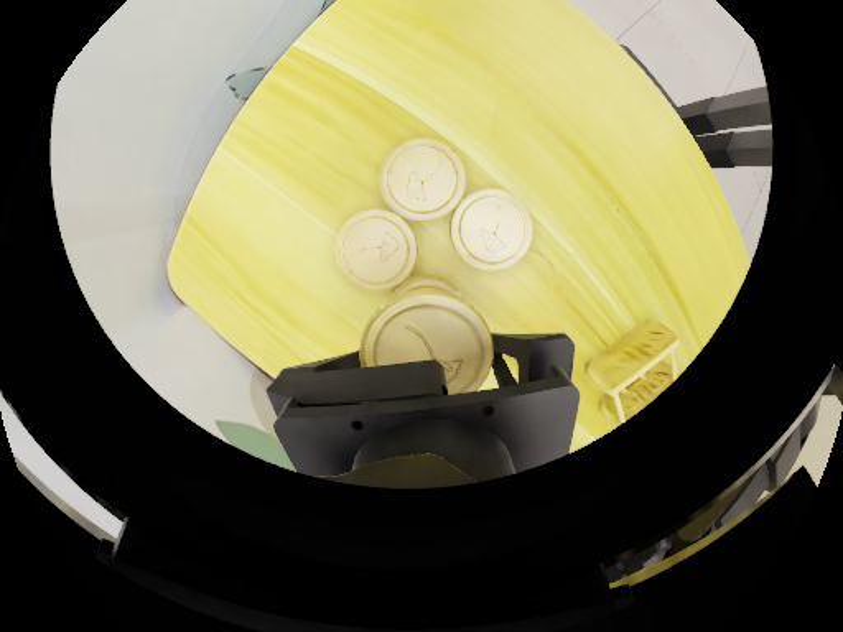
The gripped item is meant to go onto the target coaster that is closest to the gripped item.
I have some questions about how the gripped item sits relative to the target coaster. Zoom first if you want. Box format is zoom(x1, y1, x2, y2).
zoom(270, 210, 550, 490)
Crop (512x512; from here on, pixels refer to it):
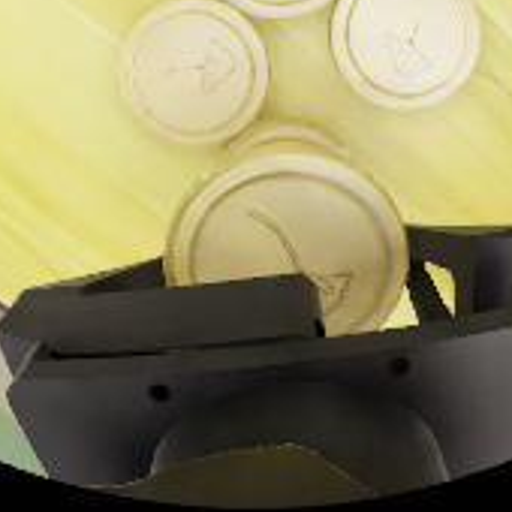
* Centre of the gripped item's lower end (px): (286, 258)
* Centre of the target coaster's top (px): (287, 199)
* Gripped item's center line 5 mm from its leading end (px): (286, 264)
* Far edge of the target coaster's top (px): (287, 268)
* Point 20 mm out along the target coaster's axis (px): (287, 213)
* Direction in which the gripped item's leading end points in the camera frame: [0.00, -0.34, 0.94]
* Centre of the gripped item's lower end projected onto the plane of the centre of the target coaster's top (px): (285, 170)

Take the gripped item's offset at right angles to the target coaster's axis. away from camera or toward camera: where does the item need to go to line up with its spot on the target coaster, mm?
away from camera, 15.4 mm
